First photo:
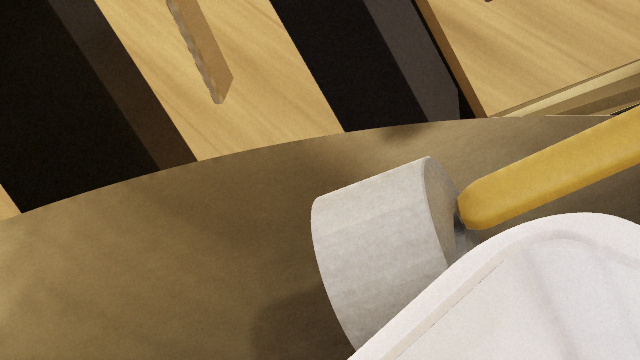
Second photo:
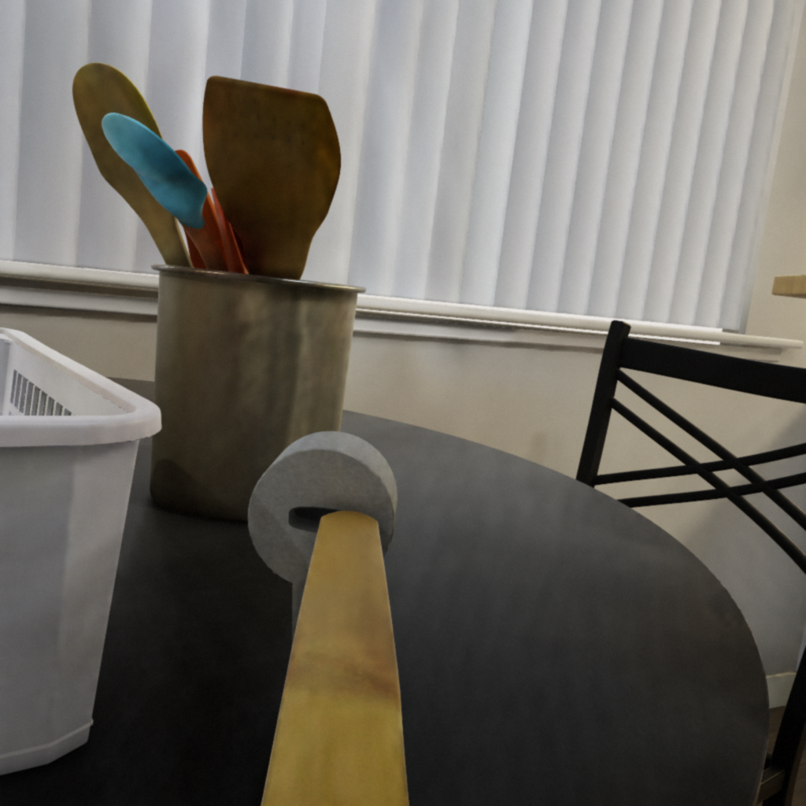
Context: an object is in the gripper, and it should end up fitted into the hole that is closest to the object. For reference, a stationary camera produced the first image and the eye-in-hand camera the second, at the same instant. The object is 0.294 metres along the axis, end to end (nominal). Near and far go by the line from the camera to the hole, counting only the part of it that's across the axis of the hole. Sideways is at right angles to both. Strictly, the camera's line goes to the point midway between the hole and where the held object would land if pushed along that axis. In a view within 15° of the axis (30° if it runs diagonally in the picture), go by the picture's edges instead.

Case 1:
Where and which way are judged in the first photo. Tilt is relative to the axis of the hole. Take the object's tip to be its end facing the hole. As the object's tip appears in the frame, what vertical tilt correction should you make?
Tip tilted up
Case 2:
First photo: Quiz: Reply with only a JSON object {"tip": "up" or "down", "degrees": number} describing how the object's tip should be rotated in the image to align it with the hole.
{"tip": "up", "degrees": 2.2}
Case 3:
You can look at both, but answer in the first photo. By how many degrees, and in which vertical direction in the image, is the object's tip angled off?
2.2° down
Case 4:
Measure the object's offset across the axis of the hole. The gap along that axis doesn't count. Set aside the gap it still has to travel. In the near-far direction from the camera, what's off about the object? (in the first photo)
It's too far from the camera.
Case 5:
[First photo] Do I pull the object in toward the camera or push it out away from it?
Pull it in toward the camera, 7 mm.
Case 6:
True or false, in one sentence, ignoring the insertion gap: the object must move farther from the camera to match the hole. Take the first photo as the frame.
False, it must not move farther from the camera.
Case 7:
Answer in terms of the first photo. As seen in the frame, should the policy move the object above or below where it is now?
Below
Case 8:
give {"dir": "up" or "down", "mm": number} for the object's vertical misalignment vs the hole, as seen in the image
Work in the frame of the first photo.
{"dir": "up", "mm": 8}
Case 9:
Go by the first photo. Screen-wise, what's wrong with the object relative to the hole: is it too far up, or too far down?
It's too far up on the screen.
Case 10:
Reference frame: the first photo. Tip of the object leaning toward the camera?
Yes
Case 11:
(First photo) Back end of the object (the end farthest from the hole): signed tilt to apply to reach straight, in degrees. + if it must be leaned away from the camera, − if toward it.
-3.5°
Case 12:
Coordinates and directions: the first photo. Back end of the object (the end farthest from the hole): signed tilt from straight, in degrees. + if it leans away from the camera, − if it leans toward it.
3.5°
